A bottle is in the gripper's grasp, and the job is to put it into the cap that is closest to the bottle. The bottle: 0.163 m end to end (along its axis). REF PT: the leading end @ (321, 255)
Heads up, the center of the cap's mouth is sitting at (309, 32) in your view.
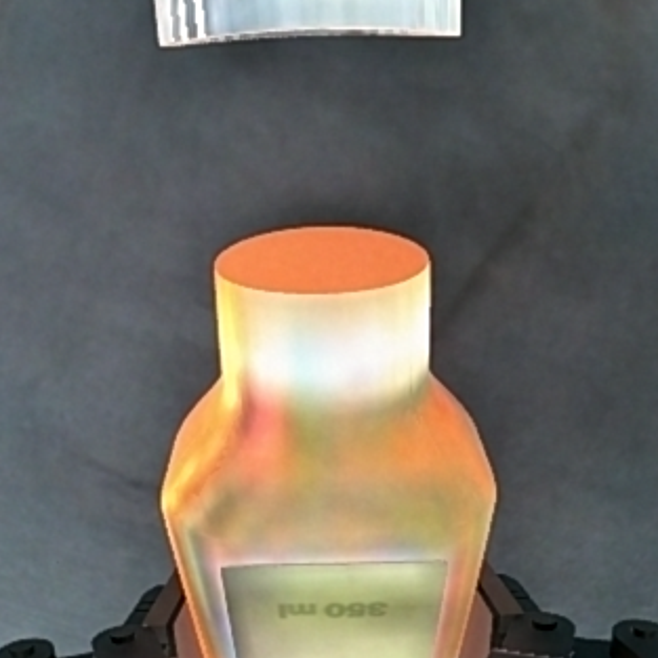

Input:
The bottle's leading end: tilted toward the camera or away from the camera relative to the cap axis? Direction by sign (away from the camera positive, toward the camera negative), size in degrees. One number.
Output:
1

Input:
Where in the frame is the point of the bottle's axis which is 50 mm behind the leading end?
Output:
(328, 498)

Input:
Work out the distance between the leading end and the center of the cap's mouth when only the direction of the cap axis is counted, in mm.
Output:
35 mm

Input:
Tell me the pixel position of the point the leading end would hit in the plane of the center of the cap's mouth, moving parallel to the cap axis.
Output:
(312, 32)
